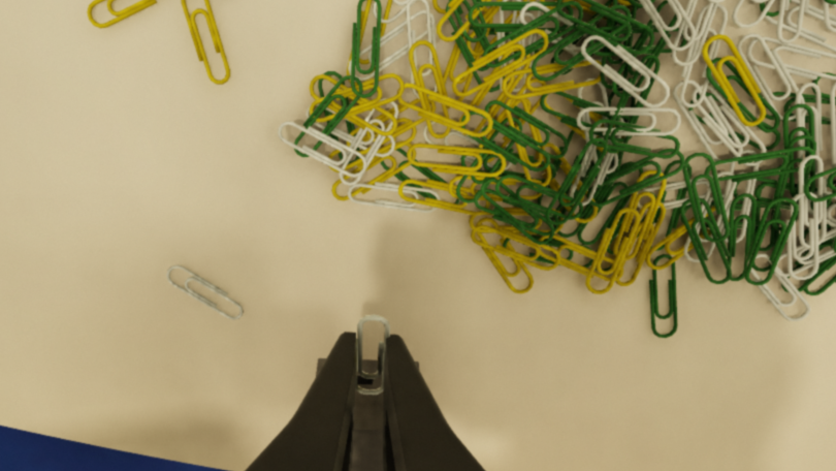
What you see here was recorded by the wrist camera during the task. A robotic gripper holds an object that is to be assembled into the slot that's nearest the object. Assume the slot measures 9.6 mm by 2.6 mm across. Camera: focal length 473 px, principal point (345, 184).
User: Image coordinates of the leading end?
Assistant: (369, 393)
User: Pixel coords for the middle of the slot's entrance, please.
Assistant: (354, 379)
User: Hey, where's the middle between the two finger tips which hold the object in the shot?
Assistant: (370, 353)
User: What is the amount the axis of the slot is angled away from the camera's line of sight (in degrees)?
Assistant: 37
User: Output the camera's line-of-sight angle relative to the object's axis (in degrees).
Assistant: 30
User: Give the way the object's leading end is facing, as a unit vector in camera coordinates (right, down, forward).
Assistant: [0.01, 0.81, 0.59]
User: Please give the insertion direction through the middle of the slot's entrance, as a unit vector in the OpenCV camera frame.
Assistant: [0.01, 0.86, 0.51]
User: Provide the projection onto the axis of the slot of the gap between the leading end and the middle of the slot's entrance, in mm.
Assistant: 3.3
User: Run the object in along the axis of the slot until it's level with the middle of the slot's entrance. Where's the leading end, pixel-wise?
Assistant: (368, 402)
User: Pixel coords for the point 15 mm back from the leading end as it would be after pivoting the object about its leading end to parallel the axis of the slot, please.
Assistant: (370, 351)
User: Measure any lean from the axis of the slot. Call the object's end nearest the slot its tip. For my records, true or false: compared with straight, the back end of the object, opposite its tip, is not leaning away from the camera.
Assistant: True
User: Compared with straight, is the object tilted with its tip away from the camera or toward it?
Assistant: It's tilted with its tip away from the camera.
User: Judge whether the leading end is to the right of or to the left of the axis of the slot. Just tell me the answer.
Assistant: Right
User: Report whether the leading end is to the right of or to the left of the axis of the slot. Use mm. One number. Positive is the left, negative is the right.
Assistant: -3.6
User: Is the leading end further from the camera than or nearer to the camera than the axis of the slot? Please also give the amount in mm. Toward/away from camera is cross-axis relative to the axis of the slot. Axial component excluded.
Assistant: 6.4 mm nearer
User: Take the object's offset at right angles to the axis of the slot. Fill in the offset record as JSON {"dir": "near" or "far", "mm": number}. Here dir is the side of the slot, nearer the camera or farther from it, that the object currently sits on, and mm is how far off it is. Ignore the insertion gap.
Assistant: {"dir": "near", "mm": 6.4}
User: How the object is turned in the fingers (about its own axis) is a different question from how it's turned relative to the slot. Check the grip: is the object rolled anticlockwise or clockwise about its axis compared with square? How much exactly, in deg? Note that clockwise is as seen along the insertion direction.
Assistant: 1° clockwise
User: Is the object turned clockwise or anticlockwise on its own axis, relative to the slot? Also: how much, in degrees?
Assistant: 2° clockwise
